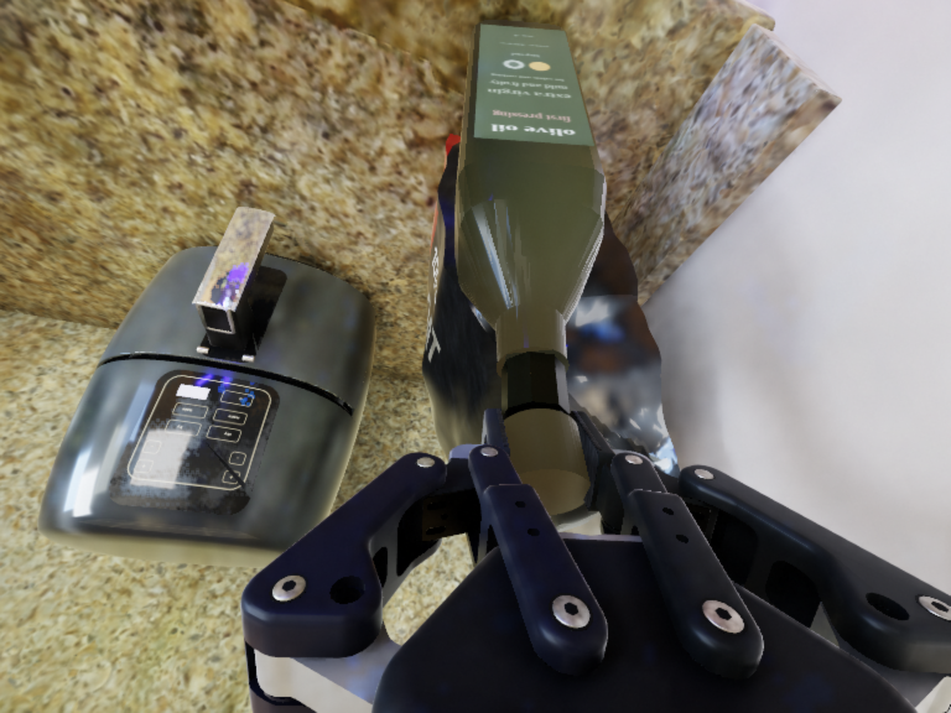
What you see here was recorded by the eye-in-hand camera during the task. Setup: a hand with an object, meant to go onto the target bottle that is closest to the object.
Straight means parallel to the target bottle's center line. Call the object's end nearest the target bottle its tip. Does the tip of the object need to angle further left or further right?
Further right
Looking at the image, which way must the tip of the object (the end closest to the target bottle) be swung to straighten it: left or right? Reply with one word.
right
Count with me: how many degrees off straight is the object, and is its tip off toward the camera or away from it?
13 degrees, away from the camera.
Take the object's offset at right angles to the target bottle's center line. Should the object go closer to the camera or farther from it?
Closer
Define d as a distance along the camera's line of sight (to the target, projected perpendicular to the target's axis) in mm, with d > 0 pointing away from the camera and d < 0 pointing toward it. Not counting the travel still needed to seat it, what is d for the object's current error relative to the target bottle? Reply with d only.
4
